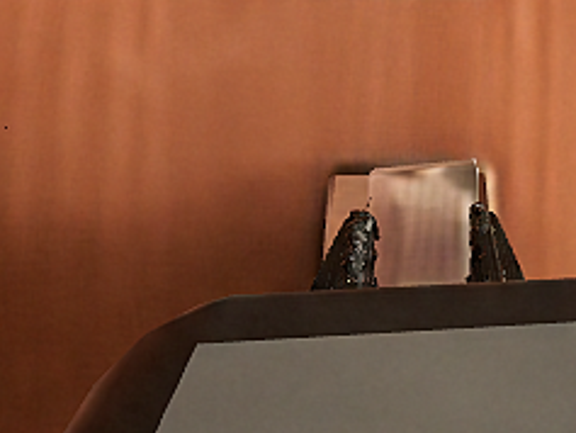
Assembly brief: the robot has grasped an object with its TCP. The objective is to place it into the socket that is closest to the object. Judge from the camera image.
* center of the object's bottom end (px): (422, 240)
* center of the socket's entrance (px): (406, 245)
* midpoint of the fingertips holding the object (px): (422, 227)
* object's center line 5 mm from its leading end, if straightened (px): (422, 243)
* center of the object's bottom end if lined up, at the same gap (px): (406, 248)
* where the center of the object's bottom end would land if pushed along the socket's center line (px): (422, 238)
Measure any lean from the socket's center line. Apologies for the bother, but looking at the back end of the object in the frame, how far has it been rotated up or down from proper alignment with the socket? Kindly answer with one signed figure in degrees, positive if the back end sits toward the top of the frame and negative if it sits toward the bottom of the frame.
-10°
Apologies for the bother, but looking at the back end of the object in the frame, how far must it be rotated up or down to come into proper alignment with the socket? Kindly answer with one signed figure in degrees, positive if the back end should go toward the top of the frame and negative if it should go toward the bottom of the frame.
+10°
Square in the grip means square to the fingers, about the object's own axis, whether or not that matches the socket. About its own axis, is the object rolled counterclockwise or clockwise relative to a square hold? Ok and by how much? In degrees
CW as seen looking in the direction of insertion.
1° counterclockwise
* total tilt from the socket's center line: 10°
